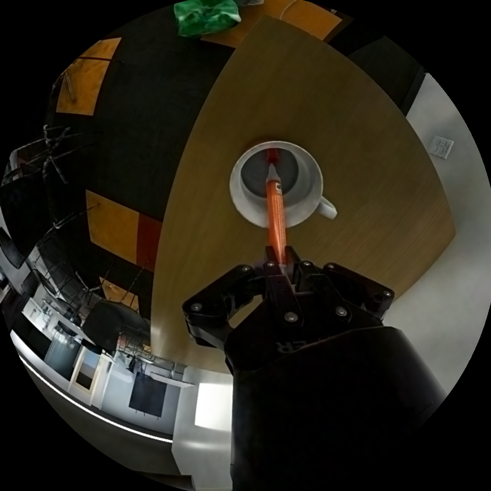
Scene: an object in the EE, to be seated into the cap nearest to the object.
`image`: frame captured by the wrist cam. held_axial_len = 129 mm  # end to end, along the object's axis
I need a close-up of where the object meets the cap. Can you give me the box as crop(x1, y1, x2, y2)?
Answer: crop(230, 110, 330, 210)
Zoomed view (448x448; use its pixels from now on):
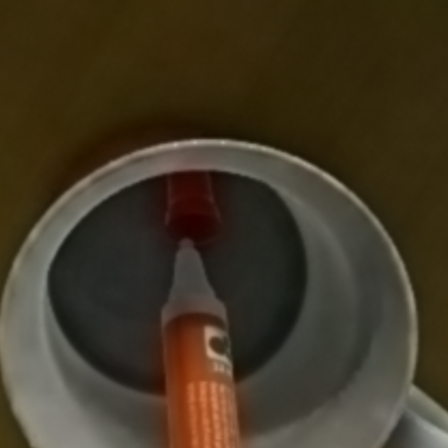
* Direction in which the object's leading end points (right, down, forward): [0.00, -0.97, 0.24]
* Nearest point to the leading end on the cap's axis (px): (195, 244)

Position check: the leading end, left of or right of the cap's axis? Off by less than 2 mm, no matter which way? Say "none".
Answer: Left
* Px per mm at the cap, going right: 3.6
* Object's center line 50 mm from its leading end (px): (201, 397)
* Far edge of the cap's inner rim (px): (195, 242)

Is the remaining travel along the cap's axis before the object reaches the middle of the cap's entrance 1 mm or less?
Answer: No
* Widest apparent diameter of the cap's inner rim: 46 px
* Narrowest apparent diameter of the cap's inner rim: 29 px
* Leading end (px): (186, 240)
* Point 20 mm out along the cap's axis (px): (199, 283)
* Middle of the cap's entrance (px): (193, 228)
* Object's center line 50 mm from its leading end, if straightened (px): (198, 398)
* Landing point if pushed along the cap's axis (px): (184, 224)

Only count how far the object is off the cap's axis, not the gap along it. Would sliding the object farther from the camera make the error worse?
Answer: No

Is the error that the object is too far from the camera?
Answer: No
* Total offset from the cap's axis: 3.2 mm
